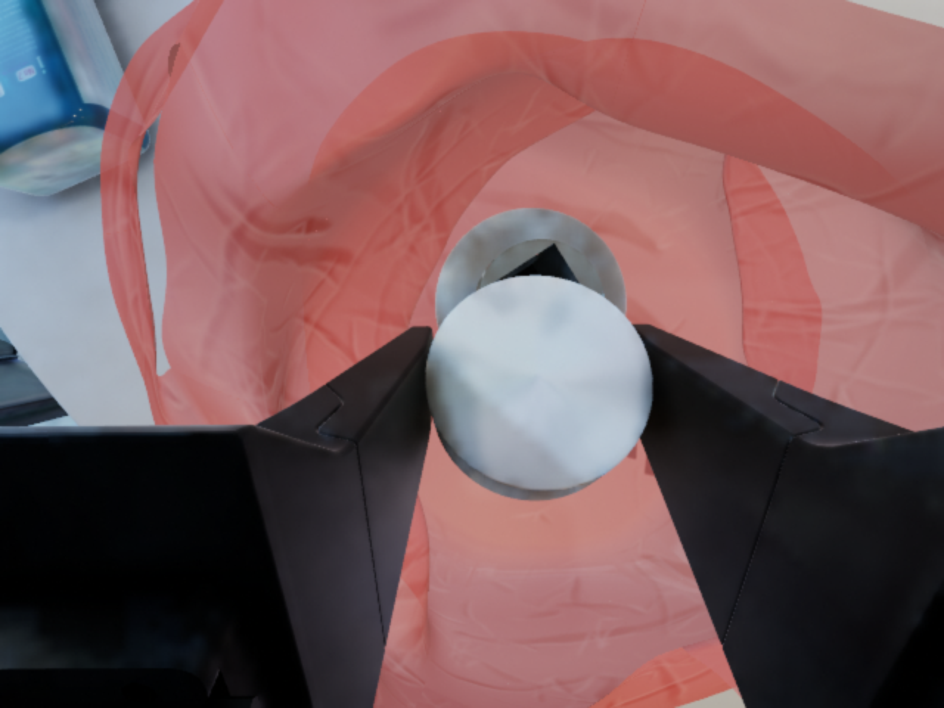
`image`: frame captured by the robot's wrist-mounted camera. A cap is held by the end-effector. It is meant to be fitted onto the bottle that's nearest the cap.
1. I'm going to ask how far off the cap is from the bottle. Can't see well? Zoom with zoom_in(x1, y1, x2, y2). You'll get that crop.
zoom_in(310, 170, 750, 610)
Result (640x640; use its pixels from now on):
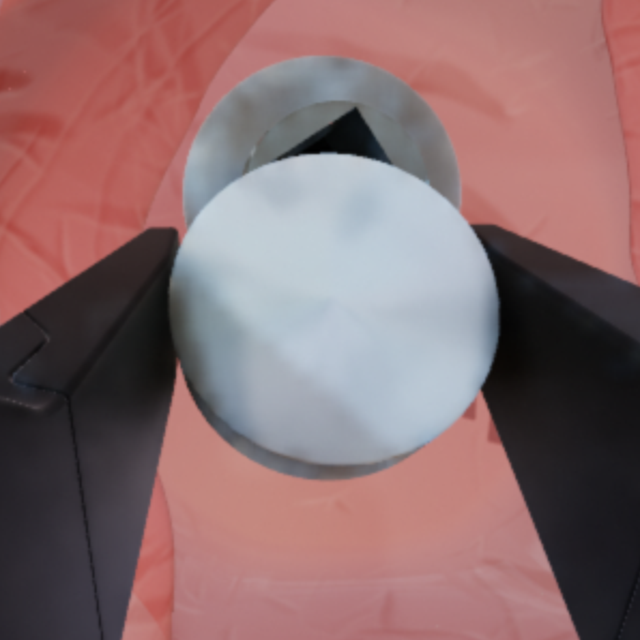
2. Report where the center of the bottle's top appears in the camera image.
(336, 193)
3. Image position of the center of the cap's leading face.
(322, 331)
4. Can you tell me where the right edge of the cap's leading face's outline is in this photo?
(468, 332)
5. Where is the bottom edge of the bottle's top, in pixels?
(335, 285)
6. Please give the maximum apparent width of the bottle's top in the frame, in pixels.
186 px
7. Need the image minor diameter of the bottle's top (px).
181 px
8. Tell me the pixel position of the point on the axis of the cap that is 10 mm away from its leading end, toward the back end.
(329, 308)
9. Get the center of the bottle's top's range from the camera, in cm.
13.6 cm
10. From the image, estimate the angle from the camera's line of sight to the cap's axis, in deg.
17 degrees
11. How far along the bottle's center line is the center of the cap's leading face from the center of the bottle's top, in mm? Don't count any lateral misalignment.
Hard to tell from nearly end-on: probably 17 to 31 mm. A side view would help.
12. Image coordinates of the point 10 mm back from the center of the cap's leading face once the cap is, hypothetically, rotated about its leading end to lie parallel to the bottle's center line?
(330, 343)
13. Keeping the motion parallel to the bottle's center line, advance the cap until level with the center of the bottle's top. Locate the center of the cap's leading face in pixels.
(306, 306)
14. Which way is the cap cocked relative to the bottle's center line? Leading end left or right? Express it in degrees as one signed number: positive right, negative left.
0
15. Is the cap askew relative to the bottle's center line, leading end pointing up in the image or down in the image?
Down
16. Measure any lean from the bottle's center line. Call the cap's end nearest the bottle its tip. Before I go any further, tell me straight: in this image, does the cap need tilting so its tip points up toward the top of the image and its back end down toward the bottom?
Yes
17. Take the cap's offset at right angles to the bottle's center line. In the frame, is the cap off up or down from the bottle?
down
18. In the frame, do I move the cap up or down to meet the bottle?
up
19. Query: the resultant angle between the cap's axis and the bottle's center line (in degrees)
25 degrees
